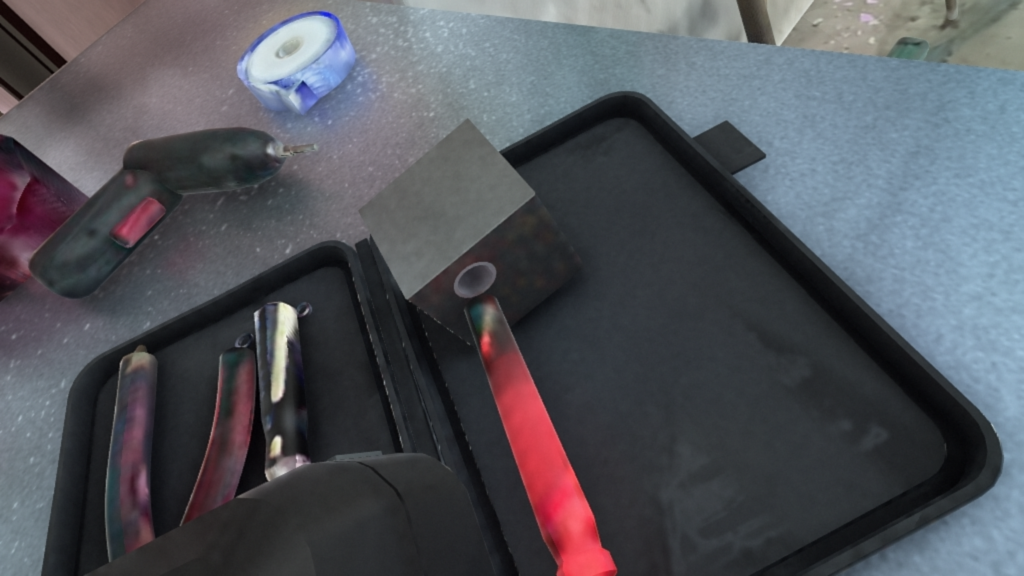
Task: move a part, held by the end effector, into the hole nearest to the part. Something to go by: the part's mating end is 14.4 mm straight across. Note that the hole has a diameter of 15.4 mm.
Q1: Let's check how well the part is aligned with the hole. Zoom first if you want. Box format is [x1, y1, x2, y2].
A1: [340, 230, 560, 450]
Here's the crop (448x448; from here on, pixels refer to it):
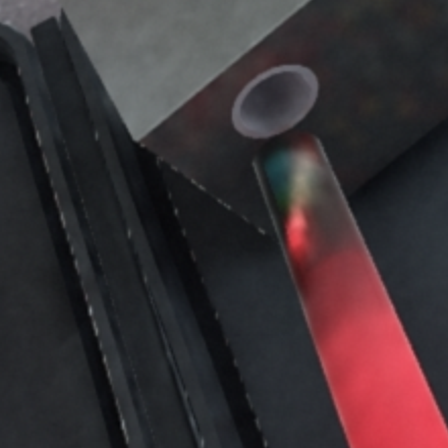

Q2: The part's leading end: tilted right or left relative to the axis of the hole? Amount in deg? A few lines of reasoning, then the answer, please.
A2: Leading end at (287, 155)
50 mm back along its center line: (380, 390)
If it were straight, that would be at (425, 366)
The difference has a component of 50.8 px left
At about 6.31 px/mm, that's 50.8 / 6.31 = 8.1 mm
Its back end leans asin(8.1 / 50) = 9° that way, so its leading end points right
Answer: Right, 9°

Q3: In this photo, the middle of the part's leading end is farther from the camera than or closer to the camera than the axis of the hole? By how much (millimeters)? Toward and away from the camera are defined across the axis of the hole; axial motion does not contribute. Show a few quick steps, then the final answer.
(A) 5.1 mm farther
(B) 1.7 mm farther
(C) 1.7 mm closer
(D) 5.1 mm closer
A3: Leading end at (287, 155), hole at (275, 102)
Gap along the axis ≈ 13.5 mm
Pushed straight in, it lands at (256, 108)
Its miss has a component of 5.7 px closer to the camera
Scale that way ≈ 3.28 px/mm
Offset = 5.7 / 3.28 = 1.7 mm
Answer: C
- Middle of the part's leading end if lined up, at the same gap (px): (307, 148)
